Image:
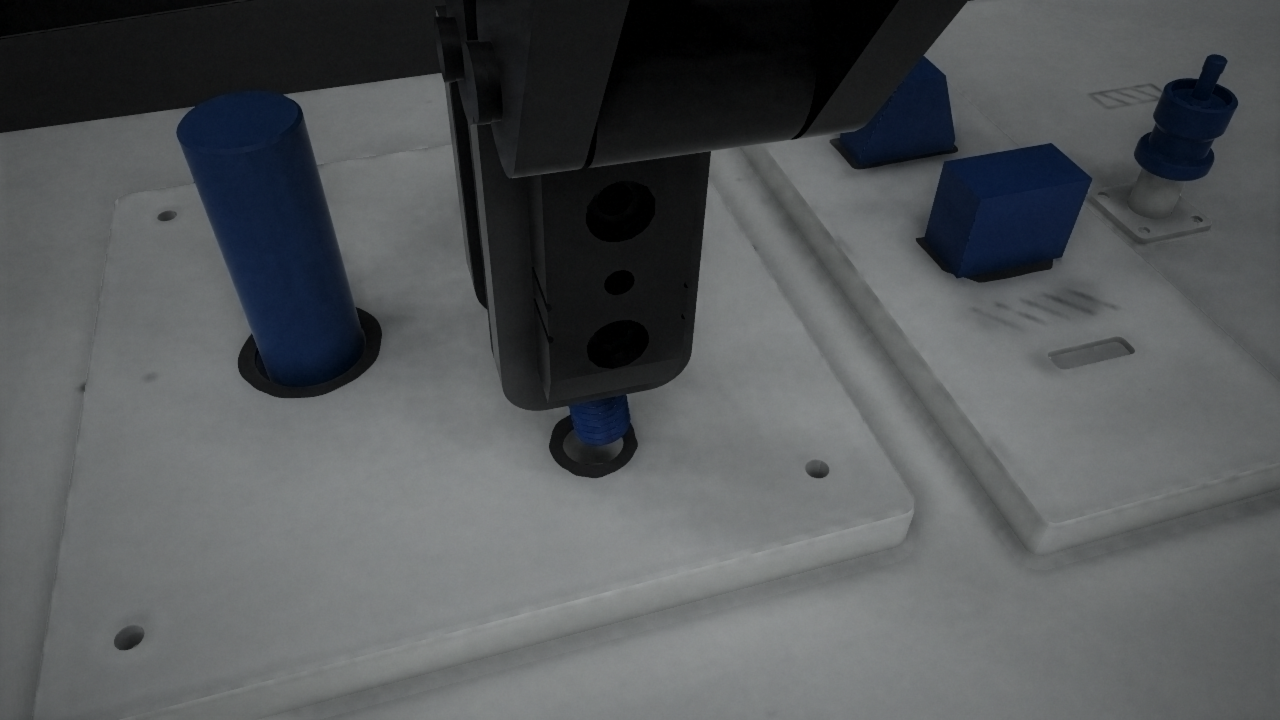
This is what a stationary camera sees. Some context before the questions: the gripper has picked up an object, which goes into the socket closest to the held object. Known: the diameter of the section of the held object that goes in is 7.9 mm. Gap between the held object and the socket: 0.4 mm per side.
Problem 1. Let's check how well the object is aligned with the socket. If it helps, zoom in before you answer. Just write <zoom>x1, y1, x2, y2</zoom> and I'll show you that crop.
<zoom>530, 380, 690, 540</zoom>
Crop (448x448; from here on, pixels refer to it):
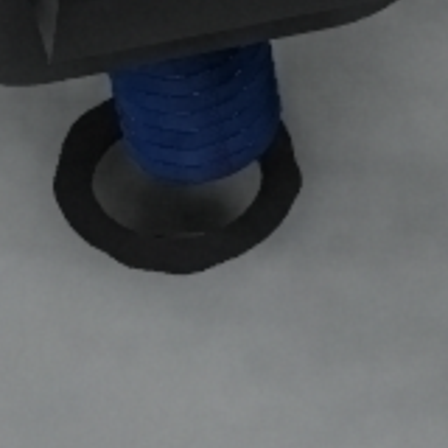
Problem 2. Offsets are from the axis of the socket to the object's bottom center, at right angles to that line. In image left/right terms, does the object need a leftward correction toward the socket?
Yes
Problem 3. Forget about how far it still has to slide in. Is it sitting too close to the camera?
Yes
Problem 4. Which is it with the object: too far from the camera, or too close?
Too close to the camera, 2 mm.
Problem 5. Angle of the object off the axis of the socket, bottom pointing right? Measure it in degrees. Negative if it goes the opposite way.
6
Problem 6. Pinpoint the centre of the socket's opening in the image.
(176, 172)
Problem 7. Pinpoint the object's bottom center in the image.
(203, 123)
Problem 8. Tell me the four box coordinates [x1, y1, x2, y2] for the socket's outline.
[90, 108, 262, 238]
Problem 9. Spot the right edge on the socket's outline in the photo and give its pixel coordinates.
(262, 168)
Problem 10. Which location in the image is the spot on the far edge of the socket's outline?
(174, 108)
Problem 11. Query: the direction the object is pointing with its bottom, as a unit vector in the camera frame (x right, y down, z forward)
[0.11, 0.70, 0.70]
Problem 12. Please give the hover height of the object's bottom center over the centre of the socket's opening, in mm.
6 mm
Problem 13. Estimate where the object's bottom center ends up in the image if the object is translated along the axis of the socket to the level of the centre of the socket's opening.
(205, 200)
